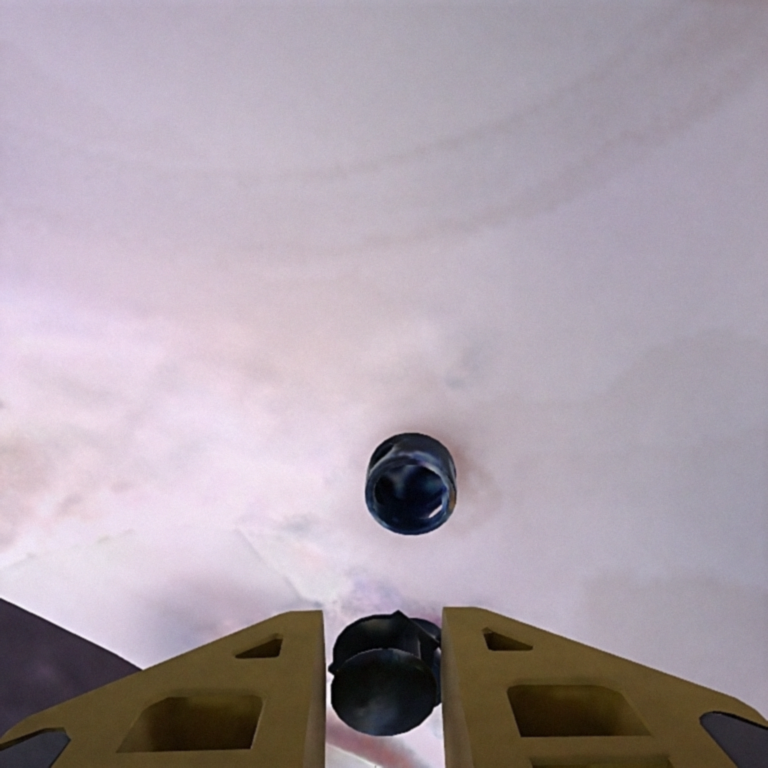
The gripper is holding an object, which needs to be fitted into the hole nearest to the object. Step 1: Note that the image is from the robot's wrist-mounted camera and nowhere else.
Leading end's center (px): (383, 653)
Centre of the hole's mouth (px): (410, 498)
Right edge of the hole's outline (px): (448, 501)
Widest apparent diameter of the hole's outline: 76 px
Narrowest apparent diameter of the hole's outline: 64 px
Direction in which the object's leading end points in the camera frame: [-0.02, -0.39, 0.92]
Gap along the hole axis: 37 mm
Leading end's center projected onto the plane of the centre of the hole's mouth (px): (395, 498)
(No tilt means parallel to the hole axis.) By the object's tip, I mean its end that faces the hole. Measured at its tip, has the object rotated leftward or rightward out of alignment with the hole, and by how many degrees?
Leftward, 4°
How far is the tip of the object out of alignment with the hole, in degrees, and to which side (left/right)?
4 degrees, left
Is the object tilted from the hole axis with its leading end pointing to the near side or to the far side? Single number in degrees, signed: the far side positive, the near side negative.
1
